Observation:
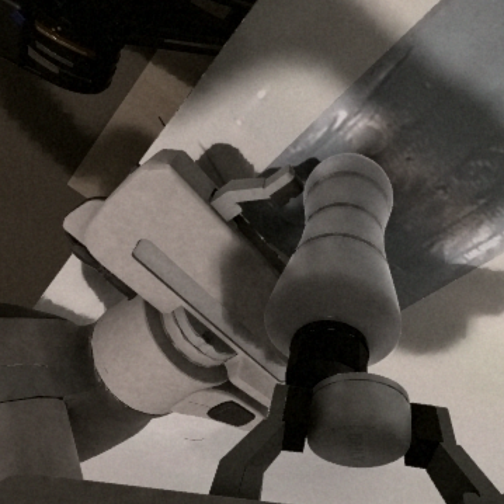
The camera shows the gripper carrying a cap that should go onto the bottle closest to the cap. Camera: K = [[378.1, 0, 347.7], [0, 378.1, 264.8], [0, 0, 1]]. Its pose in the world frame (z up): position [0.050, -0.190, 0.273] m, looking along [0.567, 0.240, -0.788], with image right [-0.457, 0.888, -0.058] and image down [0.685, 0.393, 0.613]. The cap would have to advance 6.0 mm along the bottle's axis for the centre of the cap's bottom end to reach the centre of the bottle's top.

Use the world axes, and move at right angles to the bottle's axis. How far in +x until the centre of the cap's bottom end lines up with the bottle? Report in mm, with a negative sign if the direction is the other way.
5
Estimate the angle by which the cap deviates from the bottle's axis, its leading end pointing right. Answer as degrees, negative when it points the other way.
-1
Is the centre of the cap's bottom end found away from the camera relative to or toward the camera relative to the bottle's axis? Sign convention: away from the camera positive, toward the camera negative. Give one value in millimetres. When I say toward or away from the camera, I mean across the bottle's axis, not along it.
1
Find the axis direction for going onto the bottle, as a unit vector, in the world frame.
[0.00, 0.00, -1.00]
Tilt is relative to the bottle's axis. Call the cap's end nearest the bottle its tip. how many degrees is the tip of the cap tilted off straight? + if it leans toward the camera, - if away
+2°
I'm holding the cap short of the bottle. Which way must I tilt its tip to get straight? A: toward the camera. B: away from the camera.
B
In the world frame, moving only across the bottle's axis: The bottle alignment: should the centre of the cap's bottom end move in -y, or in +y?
-y
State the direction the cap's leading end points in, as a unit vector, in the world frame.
[-0.02, -0.03, -1.00]
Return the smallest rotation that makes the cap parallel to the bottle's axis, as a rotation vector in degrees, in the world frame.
[2, -1, 0]
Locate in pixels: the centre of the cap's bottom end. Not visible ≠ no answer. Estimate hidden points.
(359, 400)
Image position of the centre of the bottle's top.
(325, 383)
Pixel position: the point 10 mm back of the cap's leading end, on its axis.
(358, 424)
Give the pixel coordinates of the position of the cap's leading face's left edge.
(309, 397)
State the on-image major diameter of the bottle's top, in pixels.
81 px
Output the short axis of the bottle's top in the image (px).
48 px
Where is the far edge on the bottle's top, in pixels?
(325, 407)
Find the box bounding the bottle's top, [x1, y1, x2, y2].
[285, 357, 366, 407]
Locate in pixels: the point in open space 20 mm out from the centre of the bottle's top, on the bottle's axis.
(320, 430)
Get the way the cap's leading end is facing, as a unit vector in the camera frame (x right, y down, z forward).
[0.04, -0.64, 0.77]
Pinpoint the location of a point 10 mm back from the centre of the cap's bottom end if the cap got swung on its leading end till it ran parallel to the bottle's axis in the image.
(358, 424)
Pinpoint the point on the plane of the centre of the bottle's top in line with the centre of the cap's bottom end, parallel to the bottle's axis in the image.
(359, 387)
